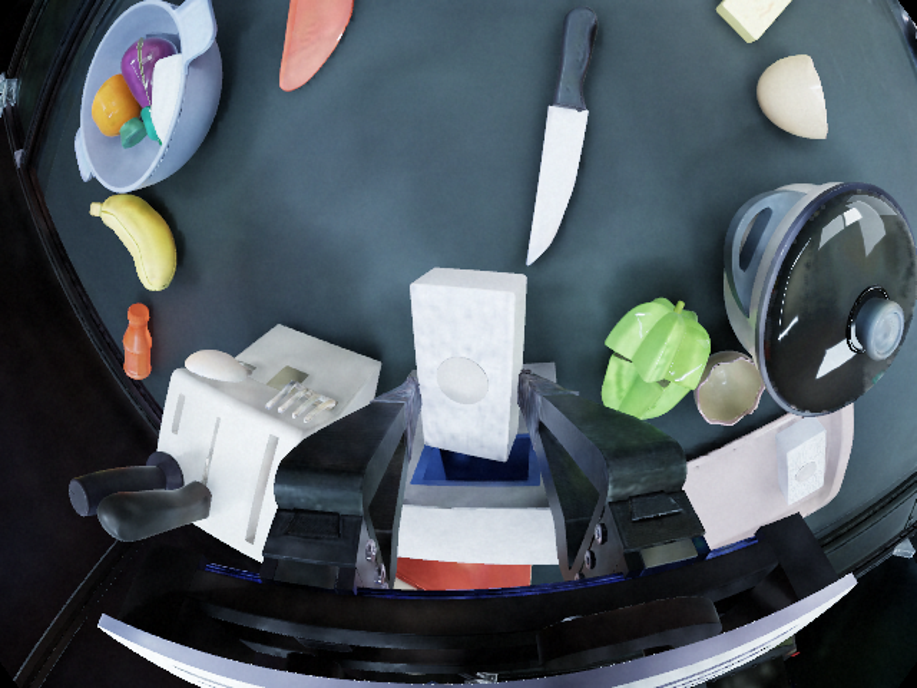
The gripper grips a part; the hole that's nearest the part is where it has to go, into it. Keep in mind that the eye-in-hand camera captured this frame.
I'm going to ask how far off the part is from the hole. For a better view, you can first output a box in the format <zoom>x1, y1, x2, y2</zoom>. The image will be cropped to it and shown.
<zoom>330, 280, 630, 580</zoom>
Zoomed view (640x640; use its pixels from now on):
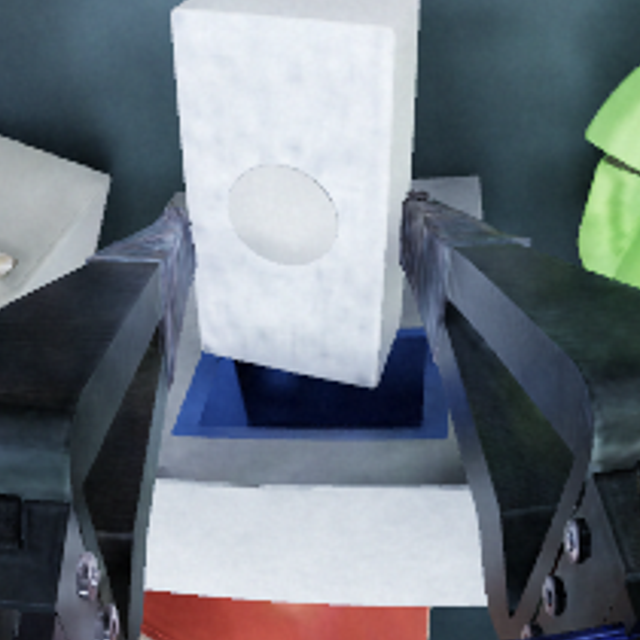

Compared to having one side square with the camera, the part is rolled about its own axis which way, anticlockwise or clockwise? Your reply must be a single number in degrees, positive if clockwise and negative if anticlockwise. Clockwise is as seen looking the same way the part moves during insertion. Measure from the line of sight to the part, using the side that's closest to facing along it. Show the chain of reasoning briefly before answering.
Across its leading end, its midline runs from (220,321) to (389,356)
Square to the camera, that would run from (214,339) to (391,337)
So it's rolled about 18° clockwise
Answer: 18

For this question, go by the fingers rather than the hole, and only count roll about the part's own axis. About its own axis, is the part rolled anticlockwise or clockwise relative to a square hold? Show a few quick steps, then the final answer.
Across its leading end, its midline runs from (220,321) to (389,356)
Square in the fingers, that would run from (213,341) to (390,335)
So it's rolled about 20° clockwise
Answer: Clockwise

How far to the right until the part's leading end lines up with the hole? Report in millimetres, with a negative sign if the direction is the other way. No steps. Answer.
1.3

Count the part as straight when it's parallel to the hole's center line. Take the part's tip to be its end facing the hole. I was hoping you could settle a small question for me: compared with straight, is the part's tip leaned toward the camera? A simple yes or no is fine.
No

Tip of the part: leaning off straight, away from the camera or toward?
Away

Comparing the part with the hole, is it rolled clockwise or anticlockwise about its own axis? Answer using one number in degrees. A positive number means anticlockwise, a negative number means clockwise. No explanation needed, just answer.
-9

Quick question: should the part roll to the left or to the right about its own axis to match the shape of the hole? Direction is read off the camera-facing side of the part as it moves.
Right

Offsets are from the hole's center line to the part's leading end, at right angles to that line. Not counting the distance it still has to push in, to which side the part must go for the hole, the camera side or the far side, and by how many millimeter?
To the camera side, 10.6 mm.

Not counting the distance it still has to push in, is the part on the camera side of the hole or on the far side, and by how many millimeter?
On the far side, 10.6 mm.

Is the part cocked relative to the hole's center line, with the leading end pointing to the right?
No

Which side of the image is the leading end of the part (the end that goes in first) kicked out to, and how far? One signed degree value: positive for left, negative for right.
7°

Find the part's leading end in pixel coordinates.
(302,339)

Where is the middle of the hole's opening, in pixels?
(316,381)

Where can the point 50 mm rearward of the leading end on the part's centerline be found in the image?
(300,117)

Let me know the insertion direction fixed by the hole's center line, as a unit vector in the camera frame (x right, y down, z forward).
[0.16, 0.90, 0.42]

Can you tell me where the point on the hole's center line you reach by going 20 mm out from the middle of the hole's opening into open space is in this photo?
(302,300)

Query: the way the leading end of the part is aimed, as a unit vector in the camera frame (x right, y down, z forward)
[0.03, 0.89, 0.46]

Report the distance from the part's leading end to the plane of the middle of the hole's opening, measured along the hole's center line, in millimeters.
2.5 mm

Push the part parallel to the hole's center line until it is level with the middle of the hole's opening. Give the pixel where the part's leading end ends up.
(304,348)

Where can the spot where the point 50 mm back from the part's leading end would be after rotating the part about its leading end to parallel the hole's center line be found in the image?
(262,115)
